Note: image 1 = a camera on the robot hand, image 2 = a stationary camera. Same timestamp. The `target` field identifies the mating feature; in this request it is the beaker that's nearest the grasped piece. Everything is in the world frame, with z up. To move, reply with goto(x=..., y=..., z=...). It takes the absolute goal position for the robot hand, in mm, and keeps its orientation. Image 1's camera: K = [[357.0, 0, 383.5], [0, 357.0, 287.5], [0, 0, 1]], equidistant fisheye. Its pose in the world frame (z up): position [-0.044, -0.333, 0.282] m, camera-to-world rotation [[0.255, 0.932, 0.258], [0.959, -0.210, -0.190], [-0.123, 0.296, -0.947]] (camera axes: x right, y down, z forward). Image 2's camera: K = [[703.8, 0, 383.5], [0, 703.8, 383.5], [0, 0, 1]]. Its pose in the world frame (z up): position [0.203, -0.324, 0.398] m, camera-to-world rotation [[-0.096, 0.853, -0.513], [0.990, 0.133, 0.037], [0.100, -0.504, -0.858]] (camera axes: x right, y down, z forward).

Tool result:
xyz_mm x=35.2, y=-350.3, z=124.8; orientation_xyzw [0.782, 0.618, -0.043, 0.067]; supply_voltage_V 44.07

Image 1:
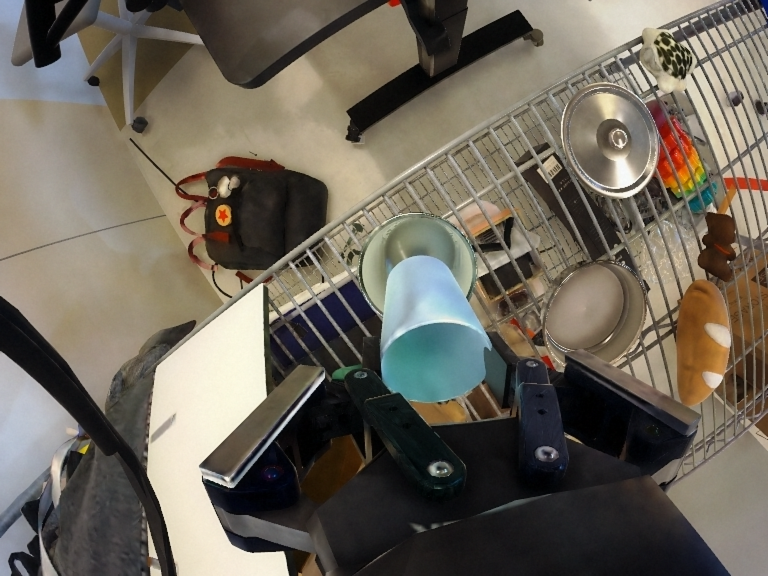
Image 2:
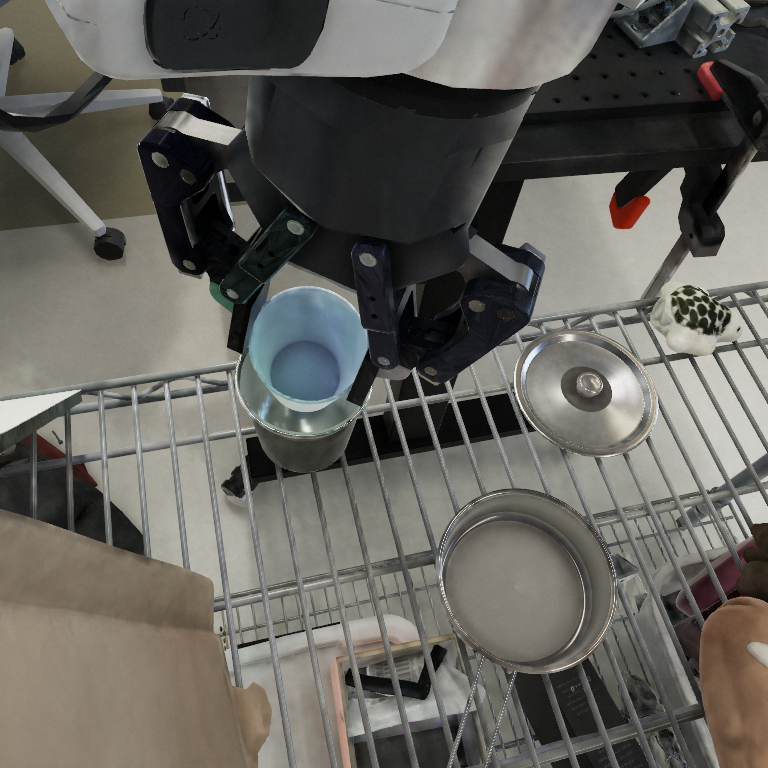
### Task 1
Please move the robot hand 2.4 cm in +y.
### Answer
goto(x=35.2, y=-326.3, z=124.8)
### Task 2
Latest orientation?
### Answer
[0.782, 0.618, -0.043, 0.067]
